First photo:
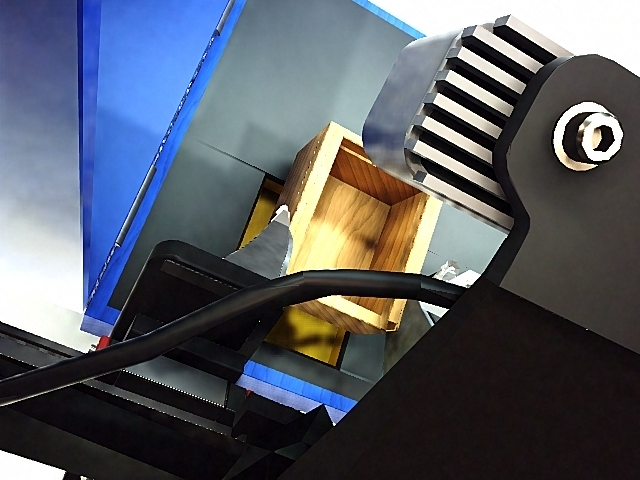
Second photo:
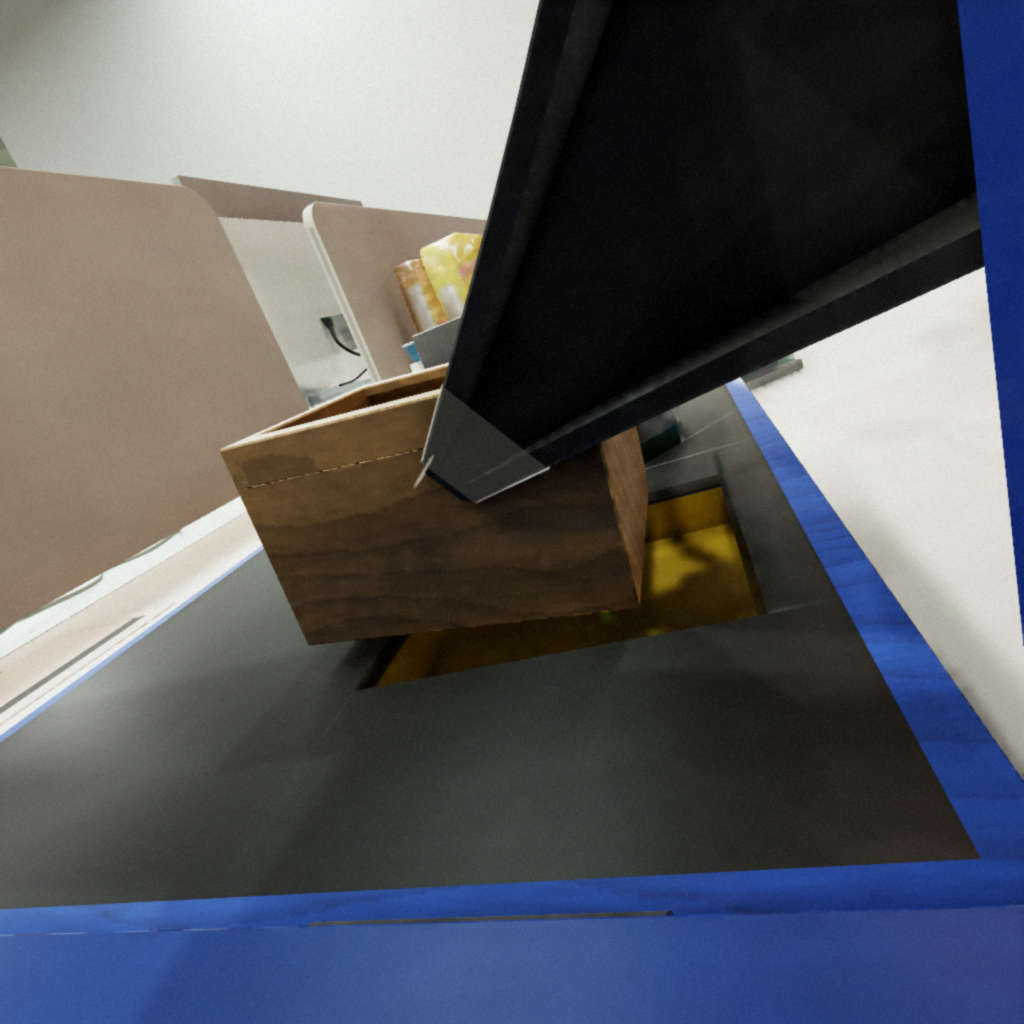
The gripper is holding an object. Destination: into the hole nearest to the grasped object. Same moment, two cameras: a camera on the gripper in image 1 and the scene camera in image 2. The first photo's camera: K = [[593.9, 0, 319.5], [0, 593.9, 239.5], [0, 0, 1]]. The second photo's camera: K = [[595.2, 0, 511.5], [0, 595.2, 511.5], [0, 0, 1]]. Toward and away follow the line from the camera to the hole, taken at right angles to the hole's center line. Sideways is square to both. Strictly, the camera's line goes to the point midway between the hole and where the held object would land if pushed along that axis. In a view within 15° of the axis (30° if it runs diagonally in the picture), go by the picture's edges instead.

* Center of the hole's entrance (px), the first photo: (302,269)
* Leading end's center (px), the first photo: (326,242)
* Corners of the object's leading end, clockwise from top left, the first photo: (297,152), (400,205), (356,334), (242,285)
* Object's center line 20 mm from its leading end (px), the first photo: (348,233)
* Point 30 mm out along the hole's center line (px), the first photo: (336,251)
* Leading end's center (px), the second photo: (497,558)
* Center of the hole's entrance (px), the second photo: (562,567)
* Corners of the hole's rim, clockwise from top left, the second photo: (457,544), (722,473), (764,612), (356,689)
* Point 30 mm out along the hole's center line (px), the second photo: (499,401)
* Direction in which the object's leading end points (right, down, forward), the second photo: [0.27, 0.91, 0.33]
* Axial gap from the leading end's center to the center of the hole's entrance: 2.6 mm
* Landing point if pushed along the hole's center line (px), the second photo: (502,570)
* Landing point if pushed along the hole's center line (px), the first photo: (323,244)
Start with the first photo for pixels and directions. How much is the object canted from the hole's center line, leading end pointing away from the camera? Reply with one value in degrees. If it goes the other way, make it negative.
4
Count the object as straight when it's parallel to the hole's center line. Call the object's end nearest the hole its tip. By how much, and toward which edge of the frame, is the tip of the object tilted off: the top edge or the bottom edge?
3° toward the top edge
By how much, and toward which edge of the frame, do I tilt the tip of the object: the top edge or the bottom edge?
3° toward the bottom edge
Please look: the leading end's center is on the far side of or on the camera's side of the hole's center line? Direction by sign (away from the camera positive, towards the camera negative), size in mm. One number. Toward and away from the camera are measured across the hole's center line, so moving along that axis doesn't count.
12.8
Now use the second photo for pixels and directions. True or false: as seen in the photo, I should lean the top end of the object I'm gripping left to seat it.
True
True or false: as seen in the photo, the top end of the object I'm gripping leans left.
False
